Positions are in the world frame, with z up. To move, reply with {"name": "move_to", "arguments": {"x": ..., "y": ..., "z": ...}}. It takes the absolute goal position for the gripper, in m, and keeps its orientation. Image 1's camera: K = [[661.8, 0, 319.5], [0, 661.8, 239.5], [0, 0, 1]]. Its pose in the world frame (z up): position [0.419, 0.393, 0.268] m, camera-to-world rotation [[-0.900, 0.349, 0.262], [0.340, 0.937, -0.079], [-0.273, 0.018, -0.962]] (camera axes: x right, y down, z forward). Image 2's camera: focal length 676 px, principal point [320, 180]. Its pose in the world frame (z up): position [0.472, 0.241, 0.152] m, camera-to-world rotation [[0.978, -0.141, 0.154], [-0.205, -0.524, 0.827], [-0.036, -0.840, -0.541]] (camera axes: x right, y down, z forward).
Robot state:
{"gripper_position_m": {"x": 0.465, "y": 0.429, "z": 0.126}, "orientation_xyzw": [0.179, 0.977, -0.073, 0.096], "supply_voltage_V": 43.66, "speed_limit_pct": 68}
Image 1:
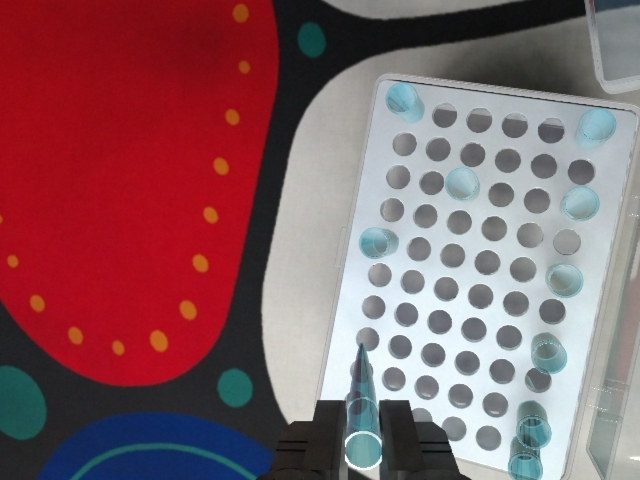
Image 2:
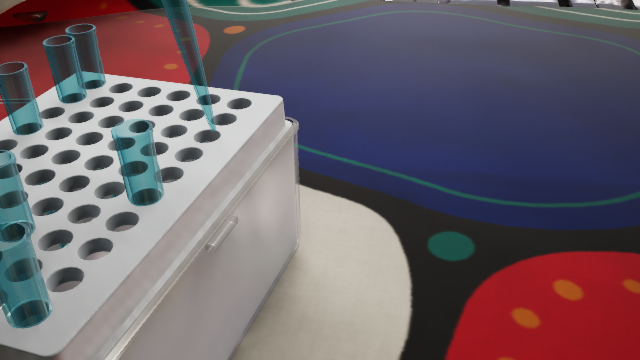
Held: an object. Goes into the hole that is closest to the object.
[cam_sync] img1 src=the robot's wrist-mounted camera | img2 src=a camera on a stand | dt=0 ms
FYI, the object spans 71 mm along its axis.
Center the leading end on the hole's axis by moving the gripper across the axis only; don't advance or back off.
{"name": "move_to", "arguments": {"x": 0.463, "y": 0.428, "z": 0.126}}
